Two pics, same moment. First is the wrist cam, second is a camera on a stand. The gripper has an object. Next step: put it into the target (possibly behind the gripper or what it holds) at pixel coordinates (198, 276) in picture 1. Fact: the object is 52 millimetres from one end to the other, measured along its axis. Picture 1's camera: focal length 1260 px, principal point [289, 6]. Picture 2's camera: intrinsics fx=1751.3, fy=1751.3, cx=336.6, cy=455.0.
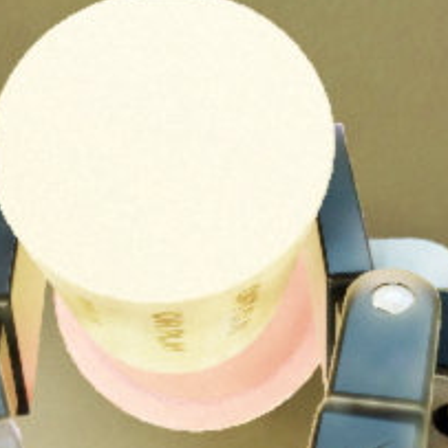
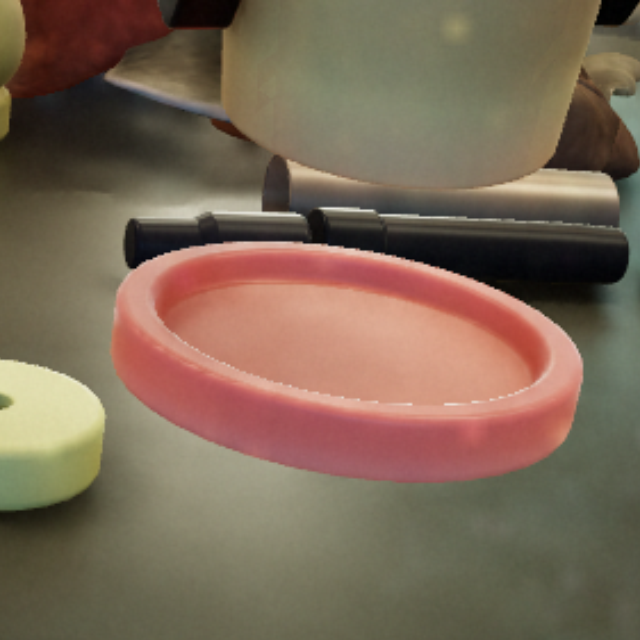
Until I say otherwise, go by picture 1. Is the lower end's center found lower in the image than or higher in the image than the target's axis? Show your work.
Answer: Lower end at [176, 263], target at [198, 276]
Gap along the axis ≈ 23.0 mm
Pushed straight in, it lands at [190, 288]
Its miss has a component of 12.4 px toward the bottom of the picture
Scale that way ≈ 5.37 px/mm
Offset = 12.4 / 5.37 = 2.3 mm
=> Lower
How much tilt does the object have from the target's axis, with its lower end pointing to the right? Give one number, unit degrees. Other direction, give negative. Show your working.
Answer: Lower end at [176, 263]
50 mm back along its center line: [163, 141]
If it were straight, that would be at [135, 185]
The difference has a component of 25.7 px to the right
At about 7.44 px/mm, that's 25.7 / 7.44 = 3.5 mm
Its top leans asin(3.5 / 50) = 4° that way, so its lower end points to the left
=> -4
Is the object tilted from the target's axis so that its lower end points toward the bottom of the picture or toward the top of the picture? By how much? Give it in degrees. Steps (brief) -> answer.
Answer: Lower end at [176, 263]
50 mm back along its center line: [163, 141]
If it were straight, that would be at [135, 185]
The difference has a component of 44.7 px toward the top of the picture
At about 7.2 px/mm, that's 44.7 / 7.2 = 6.2 mm
Its top leans asin(6.2 / 50) = 7° that way, so its lower end points toward the bottom of the picture
=> 7° down
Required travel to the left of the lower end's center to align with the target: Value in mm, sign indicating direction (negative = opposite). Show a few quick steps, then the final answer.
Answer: Lower end at [176, 263], target at [198, 276]
Gap along the axis ≈ 23.0 mm
Pushed straight in, it lands at [190, 288]
Its miss has a component of 7.2 px to the left
Scale that way ≈ 5.35 px/mm
Offset = 7.2 / 5.35 = 1.3 mm
=> -1.3
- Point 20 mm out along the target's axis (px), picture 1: [187, 253]
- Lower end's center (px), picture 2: [389, 119]
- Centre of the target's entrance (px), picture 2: [352, 319]
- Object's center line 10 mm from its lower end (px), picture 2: [402, 32]
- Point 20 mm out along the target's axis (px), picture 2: [380, 151]
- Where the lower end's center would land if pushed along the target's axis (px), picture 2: [356, 312]
